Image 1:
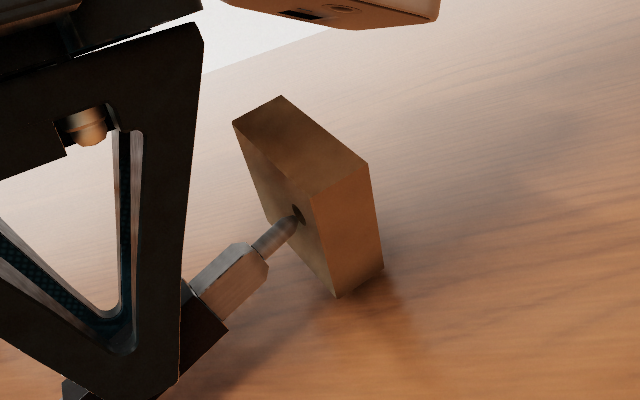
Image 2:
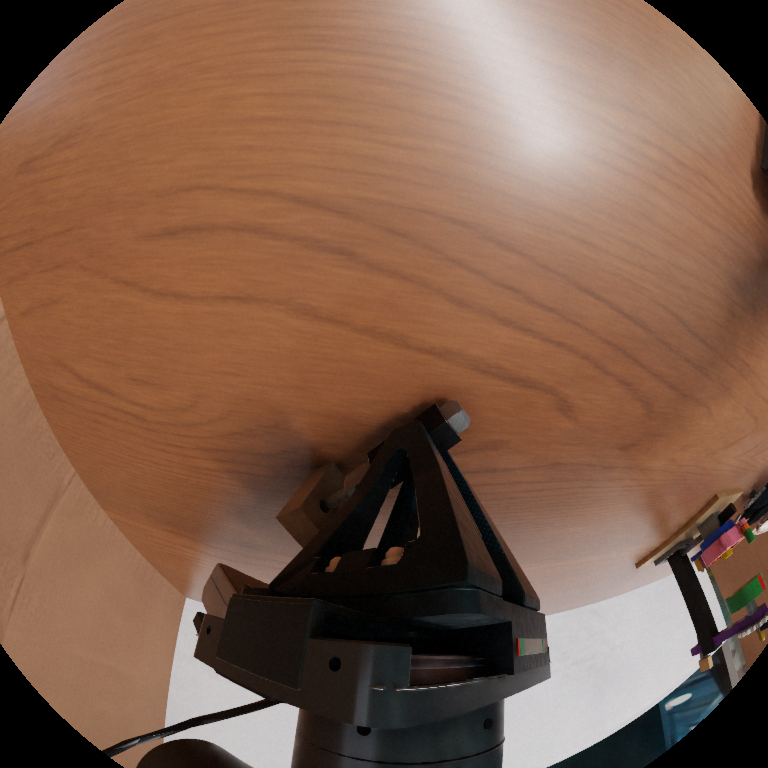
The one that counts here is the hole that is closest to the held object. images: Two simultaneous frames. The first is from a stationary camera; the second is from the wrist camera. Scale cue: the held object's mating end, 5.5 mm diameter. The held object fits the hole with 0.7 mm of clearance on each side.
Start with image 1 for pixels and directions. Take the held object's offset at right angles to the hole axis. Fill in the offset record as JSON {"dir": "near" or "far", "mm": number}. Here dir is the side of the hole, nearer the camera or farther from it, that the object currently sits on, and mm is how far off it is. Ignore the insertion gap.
{"dir": "far", "mm": 2}
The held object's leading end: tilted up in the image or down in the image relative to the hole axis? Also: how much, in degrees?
Up, 11 deg
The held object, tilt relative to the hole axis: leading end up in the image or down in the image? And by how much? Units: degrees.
Up, 11 deg
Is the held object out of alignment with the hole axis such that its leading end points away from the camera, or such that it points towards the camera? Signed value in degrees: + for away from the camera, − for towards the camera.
-4
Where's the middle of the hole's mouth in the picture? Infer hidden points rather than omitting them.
(299, 215)
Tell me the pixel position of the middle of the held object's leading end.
(296, 217)
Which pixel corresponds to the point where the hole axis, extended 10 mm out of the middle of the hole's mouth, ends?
(266, 234)
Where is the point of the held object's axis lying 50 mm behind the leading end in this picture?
(149, 353)
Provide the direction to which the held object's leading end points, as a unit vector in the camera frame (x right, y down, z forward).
[0.72, -0.66, 0.21]
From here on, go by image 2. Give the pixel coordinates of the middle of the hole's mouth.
(324, 506)
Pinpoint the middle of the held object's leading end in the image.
(327, 505)
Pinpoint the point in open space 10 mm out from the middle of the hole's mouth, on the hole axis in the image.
(339, 500)
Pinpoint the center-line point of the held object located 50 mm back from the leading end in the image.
(411, 448)
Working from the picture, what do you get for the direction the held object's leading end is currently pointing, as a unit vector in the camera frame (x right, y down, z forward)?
[-0.77, 0.61, 0.18]
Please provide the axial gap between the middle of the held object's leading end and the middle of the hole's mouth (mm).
1 mm
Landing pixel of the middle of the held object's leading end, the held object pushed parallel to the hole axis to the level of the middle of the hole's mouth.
(326, 506)
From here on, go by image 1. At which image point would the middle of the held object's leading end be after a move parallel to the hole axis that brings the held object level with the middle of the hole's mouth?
(298, 216)
